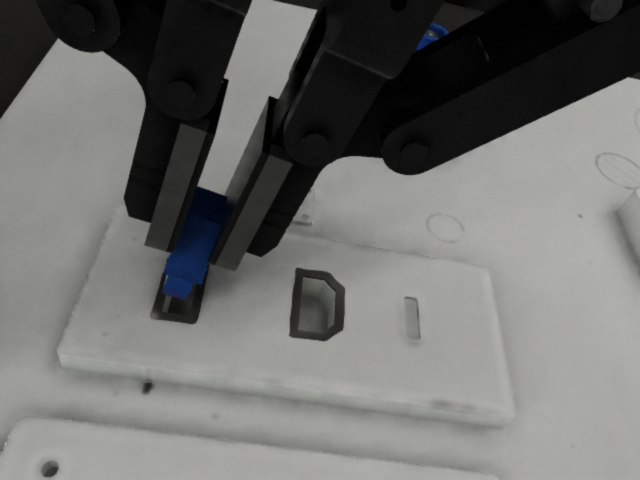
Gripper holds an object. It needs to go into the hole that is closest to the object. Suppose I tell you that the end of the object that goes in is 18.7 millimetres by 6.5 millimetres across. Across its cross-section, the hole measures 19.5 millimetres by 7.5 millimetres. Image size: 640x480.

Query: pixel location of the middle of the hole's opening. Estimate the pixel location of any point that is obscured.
[183, 283]
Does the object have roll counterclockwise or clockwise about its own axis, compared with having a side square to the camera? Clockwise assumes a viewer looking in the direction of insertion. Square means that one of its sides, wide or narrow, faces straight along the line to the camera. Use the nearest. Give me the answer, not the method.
counterclockwise
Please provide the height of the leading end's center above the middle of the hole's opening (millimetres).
3.9 mm
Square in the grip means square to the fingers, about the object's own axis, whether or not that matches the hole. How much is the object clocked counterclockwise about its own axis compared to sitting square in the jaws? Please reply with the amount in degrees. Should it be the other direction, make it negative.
0
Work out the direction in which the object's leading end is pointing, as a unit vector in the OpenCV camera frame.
[-0.41, 0.62, 0.67]
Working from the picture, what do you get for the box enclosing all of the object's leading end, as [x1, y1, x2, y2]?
[161, 240, 198, 300]
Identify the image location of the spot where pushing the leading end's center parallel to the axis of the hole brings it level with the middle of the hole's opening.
[180, 277]
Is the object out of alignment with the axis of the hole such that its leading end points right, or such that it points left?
left
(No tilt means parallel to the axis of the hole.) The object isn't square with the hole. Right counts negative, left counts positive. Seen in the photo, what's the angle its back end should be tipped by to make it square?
13°
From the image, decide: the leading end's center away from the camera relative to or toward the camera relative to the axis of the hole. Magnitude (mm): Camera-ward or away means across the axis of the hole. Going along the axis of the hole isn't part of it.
away, 2.0 mm
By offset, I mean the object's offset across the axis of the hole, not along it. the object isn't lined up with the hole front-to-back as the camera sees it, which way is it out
back, away from the camera
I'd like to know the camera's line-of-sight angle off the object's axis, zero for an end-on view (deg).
38°
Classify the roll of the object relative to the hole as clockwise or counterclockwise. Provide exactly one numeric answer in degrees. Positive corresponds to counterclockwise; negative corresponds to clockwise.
1
